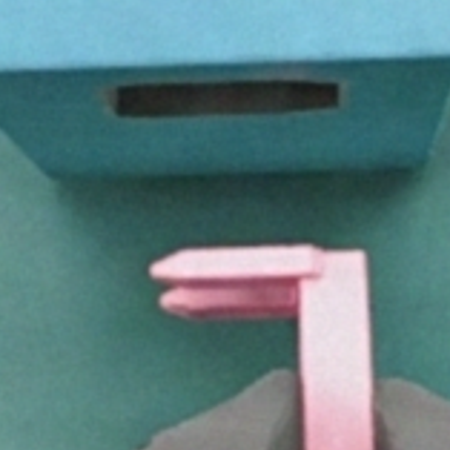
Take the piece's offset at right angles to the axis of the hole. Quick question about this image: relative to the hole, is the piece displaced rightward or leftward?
It's displaced rightward.

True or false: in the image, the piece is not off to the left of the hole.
True

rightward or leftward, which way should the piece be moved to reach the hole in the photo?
leftward

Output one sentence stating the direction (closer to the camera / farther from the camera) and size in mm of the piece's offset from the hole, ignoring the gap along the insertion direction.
The piece is 9.3 mm farther from the camera.

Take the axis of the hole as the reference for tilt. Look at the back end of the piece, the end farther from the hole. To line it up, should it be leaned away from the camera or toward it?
Away

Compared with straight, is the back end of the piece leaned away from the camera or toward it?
Toward the camera

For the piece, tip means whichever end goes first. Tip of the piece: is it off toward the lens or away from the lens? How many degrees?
Away from the lens, 16°
